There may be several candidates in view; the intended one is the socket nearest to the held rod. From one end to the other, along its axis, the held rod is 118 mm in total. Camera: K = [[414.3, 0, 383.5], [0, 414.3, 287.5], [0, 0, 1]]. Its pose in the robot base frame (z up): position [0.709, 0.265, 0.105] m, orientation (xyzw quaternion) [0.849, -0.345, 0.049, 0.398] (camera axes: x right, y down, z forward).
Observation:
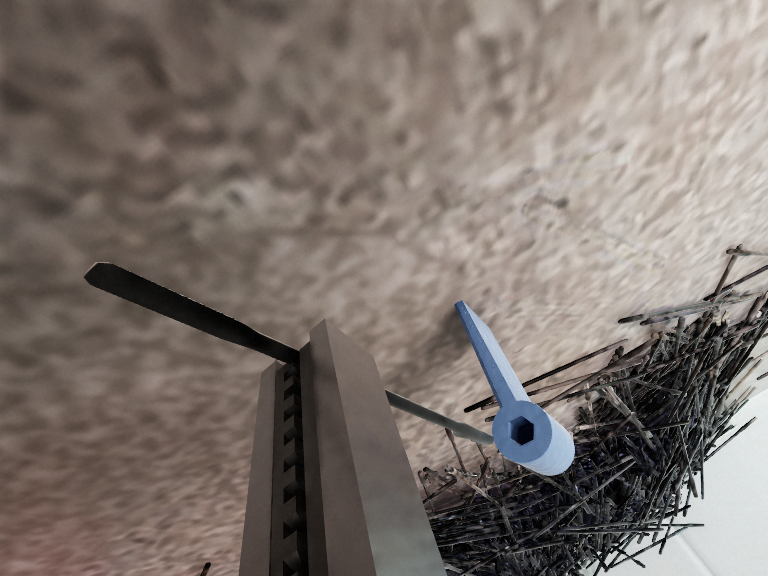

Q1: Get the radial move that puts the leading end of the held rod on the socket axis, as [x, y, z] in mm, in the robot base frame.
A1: [7.9, 0.0, -1.9]

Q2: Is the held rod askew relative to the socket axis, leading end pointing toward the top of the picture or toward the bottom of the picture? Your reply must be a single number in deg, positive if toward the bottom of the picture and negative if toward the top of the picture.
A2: -1.2

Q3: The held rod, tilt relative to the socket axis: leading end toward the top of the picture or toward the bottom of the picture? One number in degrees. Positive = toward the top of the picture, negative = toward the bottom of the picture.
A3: 1.2

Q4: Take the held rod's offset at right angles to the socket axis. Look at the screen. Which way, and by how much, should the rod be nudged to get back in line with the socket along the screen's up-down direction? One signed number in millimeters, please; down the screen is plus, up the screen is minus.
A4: -8 mm

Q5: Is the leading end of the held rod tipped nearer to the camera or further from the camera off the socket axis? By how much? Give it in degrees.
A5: further, 0.5 deg

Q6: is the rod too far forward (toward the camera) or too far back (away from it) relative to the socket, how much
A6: too far back, 2 mm

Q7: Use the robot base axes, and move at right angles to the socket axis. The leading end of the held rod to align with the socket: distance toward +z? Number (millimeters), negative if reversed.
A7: -2

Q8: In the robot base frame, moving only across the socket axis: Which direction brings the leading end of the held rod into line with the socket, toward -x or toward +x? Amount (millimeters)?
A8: +x, 8 mm

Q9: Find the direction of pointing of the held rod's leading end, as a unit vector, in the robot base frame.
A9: [0.01, -1.00, -0.02]
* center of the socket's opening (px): (520, 430)
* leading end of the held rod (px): (489, 441)
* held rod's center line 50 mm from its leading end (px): (409, 406)
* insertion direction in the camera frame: [0.55, 0.45, 0.71]
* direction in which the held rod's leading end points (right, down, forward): [0.55, 0.42, 0.72]
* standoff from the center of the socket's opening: 14 mm
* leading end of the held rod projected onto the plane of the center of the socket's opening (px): (504, 448)
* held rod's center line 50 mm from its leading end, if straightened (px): (410, 400)
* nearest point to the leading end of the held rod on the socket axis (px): (507, 421)
